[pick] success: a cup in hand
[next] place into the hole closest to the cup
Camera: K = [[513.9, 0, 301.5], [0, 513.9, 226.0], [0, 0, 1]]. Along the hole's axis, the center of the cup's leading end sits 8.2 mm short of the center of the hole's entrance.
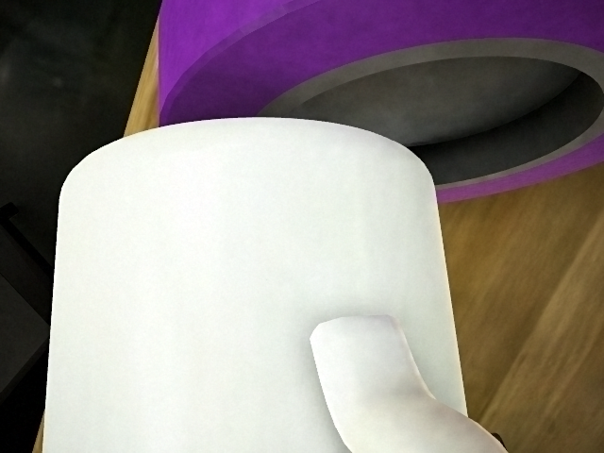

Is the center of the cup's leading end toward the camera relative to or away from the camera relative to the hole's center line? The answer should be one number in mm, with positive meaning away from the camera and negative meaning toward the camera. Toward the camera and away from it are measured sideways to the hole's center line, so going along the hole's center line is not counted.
-13.1
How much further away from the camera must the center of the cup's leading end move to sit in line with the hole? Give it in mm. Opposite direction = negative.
13.1
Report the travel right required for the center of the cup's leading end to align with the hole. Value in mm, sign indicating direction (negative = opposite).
35.3
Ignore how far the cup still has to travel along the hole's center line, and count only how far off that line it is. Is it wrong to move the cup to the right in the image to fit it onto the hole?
No
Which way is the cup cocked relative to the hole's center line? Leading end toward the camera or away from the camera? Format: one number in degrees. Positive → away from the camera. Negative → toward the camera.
-1
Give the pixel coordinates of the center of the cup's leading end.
x=254, y=175
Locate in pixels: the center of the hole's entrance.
x=426, y=142
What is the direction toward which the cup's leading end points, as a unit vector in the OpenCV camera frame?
[-0.06, -0.98, 0.21]
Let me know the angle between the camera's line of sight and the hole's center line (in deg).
69
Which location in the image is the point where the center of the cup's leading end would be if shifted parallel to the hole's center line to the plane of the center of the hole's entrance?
x=252, y=136
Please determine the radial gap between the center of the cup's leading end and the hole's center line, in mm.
37.6
